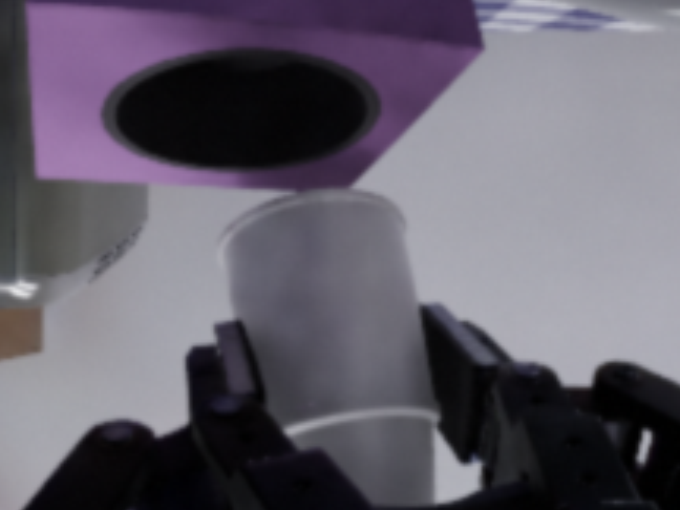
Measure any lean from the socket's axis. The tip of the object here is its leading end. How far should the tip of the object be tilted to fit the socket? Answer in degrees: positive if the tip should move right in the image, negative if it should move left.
+5.9°
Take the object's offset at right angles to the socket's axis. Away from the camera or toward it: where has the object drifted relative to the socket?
Away from it
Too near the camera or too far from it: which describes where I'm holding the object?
Too far from it.
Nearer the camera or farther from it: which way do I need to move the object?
Nearer the camera.
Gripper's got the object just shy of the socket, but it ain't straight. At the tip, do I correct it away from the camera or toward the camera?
Toward
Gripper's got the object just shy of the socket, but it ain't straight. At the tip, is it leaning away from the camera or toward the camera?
Away
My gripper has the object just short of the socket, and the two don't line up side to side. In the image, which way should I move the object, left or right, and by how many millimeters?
Left, 14.1 mm
